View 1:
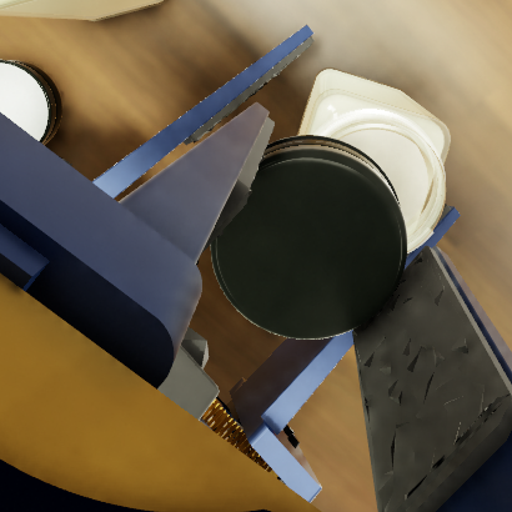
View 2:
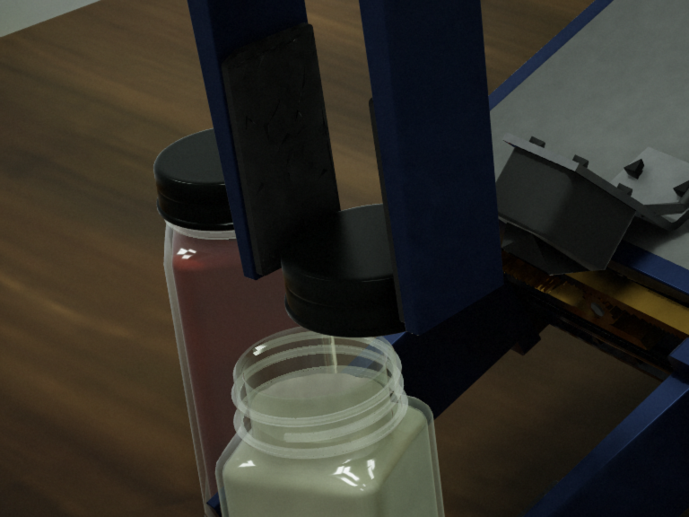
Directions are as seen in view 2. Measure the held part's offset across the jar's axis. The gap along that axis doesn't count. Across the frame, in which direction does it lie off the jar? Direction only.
right
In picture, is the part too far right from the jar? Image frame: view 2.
Yes
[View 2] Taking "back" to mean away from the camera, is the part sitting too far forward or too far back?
too far back
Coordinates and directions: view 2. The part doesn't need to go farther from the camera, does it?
No, it doesn't.
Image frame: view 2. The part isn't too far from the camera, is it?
Yes, it is.
